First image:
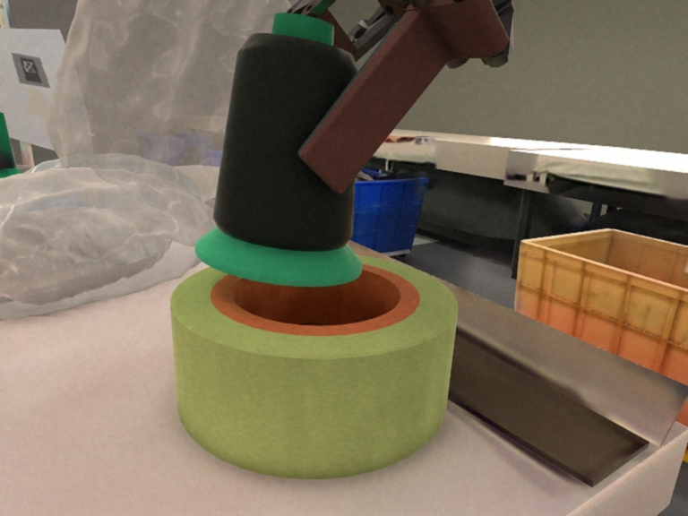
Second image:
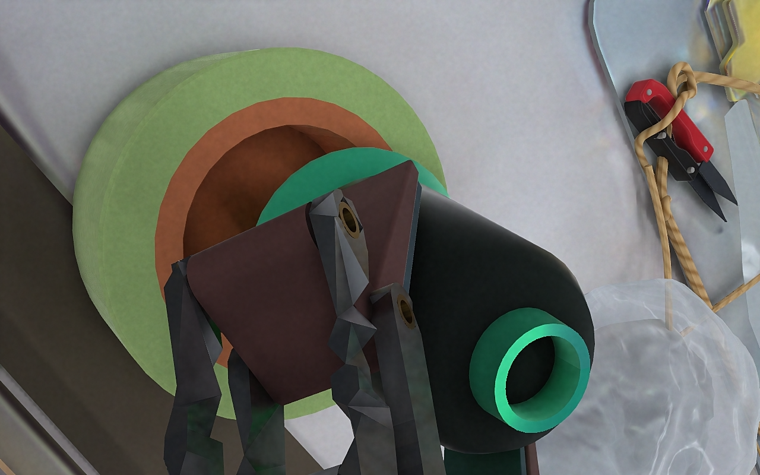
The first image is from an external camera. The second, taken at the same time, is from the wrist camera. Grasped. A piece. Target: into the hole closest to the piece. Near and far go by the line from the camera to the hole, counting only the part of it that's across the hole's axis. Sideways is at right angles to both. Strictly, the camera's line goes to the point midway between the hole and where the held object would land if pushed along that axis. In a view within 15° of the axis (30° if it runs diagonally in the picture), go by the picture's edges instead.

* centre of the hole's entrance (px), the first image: (316, 289)
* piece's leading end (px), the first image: (280, 257)
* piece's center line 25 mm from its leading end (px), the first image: (288, 199)
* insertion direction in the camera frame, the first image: [-0.04, 0.96, 0.29]
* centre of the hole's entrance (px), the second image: (295, 241)
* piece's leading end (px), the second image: (358, 262)
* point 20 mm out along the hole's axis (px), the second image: (324, 253)
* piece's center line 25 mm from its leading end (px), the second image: (392, 283)
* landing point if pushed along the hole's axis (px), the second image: (341, 255)
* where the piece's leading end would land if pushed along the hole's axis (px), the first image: (280, 283)

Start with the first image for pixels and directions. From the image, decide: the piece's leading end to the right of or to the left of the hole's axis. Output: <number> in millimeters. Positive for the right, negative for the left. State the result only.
-15.3

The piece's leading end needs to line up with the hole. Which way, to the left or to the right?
right

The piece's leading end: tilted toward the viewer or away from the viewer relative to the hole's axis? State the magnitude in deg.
1° toward

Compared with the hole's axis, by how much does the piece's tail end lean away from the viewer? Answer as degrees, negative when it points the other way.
+1

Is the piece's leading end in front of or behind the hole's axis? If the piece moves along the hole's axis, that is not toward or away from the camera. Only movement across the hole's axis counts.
behind

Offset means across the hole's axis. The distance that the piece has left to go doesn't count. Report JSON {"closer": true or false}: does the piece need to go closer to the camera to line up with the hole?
{"closer": true}

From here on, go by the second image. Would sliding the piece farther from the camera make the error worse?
Yes

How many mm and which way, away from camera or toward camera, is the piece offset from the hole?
16.7 mm away from the camera.
